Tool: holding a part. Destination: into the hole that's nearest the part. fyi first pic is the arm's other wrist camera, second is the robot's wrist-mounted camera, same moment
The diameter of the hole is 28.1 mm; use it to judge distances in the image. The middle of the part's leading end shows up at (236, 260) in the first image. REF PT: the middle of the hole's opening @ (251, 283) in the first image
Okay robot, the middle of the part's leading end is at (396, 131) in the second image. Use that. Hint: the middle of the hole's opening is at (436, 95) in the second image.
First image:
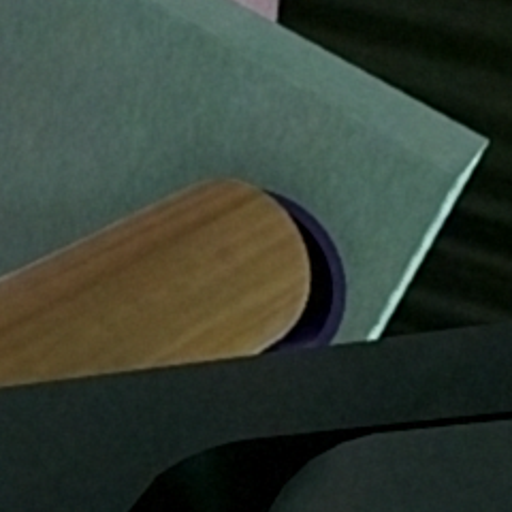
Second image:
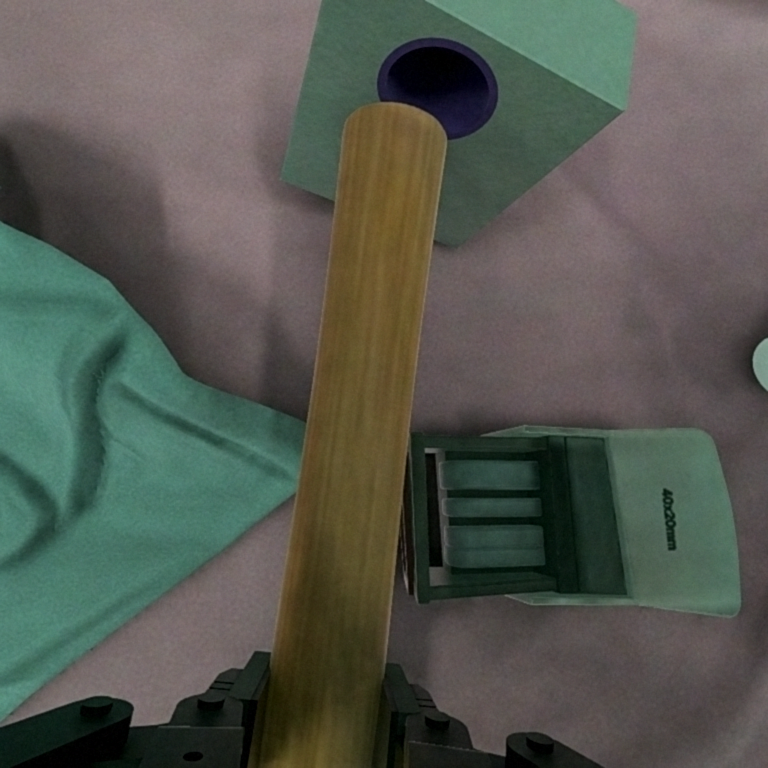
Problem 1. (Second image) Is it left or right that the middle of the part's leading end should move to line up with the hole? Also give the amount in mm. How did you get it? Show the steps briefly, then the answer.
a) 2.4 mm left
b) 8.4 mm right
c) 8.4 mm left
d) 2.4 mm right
Leading end at (396, 131), hole at (436, 95)
Gap along the axis ≈ 14.2 mm
Pushed straight in, it lands at (406, 86)
Its miss has a component of 31.4 px left
Scale that way ≈ 3.74 px/mm
Offset = 31.4 / 3.74 = 8.4 mm
So: b

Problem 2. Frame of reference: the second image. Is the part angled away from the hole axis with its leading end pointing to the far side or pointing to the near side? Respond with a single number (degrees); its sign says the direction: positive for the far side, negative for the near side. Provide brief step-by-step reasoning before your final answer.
If it were straight, the part would be seen about 50° from end-on
It's seen about 60° from end-on
Its back end leans 60 - 50 = 10° to the far side, so its leading end points to the near side
So: -10

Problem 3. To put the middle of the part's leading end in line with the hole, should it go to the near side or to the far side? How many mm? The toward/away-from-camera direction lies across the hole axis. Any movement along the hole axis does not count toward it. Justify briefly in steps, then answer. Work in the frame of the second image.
The second image: leading end at (396, 131), hole at (436, 95)
The first image: leading end at (236, 260), hole at (251, 283)
Let g be the gap along the axis, d the offset away from the second image's camera, and s the offset to the right in the second image
s ≈ -8.4 mm
In the second image it looks 9.7 mm out along the axis: 0.72 g + 0.69 d + 0.03 s = 9.7
In the first image it looks -4.2 mm across the axis (down is positive): -0.84 d + 0.54 s = -4.2
Solving: g = 14.2 mm, d = -0.4 mm
So: 0.4 mm to the far side

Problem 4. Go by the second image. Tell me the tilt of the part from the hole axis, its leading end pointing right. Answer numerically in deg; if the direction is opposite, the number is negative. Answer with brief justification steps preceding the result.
Leading end at (396, 131)
50 mm back along its center line: (371, 321)
If it were straight, that would be at (355, 309)
The difference has a component of 17.7 px right
At about 4.03 px/mm, that's 17.7 / 4.03 = 4.4 mm
Its back end leans asin(4.4 / 50) = 5° that way, so its leading end points left
So: -5

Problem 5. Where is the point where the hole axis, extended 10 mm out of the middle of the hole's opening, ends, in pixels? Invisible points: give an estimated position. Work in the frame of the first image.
(232, 300)

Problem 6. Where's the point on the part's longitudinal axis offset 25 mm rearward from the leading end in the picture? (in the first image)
(147, 311)

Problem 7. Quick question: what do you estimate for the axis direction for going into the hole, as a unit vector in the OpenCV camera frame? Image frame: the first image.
[0.35, -0.14, 0.93]

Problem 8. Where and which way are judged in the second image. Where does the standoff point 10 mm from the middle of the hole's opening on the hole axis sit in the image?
(429, 126)

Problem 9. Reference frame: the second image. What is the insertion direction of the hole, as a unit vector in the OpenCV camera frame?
[0.20, -0.96, 0.20]

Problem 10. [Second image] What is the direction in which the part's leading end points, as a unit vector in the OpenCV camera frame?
[0.13, -0.99, 0.02]

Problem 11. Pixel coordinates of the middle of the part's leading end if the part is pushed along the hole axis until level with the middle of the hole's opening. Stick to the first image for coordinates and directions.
(264, 237)
